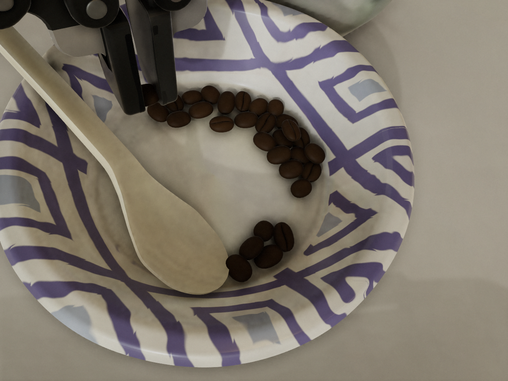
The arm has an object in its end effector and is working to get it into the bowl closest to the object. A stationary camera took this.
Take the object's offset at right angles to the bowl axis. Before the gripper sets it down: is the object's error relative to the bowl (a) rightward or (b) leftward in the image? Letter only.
b
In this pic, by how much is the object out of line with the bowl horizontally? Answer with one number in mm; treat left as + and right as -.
+21.9 mm
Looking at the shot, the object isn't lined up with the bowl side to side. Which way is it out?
Left
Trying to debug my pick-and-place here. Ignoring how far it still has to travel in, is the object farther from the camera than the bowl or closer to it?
Farther
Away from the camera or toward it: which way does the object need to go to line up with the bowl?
toward
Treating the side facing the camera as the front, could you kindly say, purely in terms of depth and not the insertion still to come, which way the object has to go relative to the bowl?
Toward the front
